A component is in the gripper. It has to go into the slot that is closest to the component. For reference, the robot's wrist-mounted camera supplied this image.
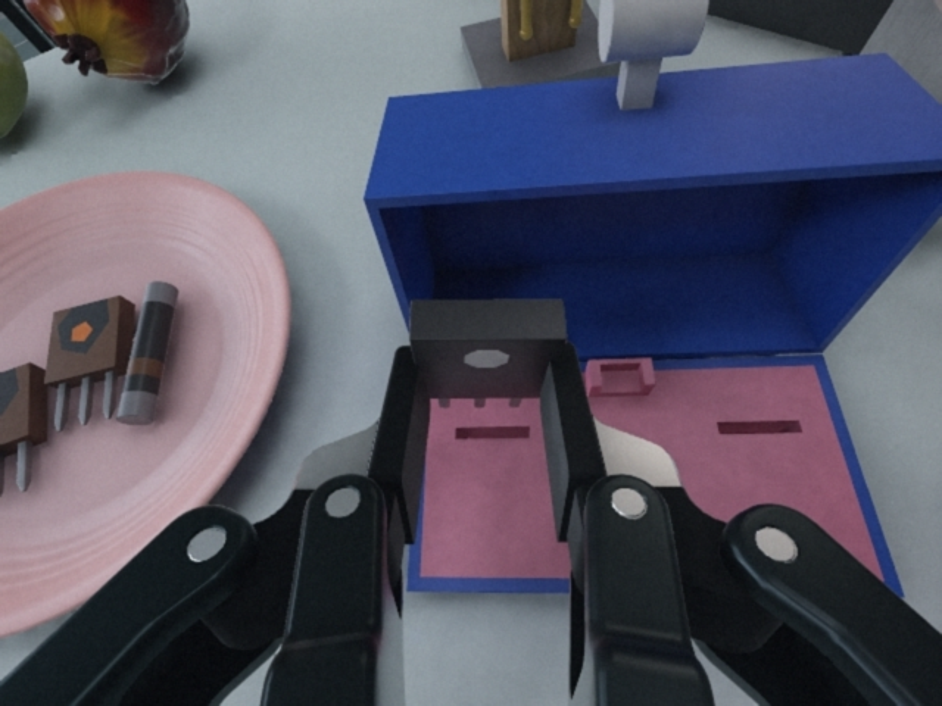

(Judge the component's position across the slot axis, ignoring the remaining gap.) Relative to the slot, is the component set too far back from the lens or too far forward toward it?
Too far back from the lens, 3 mm.

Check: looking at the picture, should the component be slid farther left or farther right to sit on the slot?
Farther right

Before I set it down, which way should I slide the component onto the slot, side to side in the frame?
Right

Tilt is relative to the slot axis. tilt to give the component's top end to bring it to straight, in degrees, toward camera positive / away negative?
-2.3°

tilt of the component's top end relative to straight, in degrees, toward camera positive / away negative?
+2.3°

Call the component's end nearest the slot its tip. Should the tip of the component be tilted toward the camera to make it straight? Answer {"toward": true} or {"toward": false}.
{"toward": true}

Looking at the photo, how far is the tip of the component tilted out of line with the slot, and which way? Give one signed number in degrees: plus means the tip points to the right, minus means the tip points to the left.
-6.5°

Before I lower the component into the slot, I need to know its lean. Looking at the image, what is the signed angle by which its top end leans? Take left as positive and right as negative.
-6.5°

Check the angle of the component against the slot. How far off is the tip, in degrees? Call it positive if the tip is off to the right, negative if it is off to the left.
-6.5°
